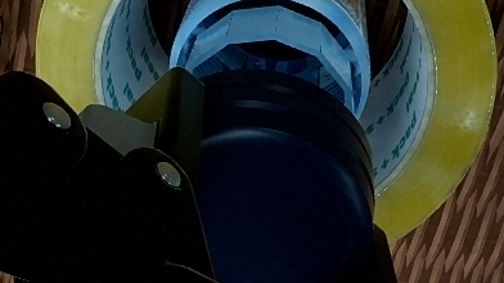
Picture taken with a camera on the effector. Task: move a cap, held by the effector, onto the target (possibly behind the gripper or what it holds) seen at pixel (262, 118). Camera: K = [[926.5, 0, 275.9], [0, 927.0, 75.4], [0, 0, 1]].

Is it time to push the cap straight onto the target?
Not yet. Swing the cap's back end 8 deg towards the camera, pivoting on its leading end. Then guide it straight on.
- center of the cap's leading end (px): (257, 164)
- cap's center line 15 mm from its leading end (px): (249, 215)
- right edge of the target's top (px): (354, 131)
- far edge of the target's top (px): (251, 196)
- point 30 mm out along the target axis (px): (251, 193)
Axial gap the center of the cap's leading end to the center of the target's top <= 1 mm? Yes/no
no
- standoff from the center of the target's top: 19 mm
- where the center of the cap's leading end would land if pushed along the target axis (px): (264, 118)
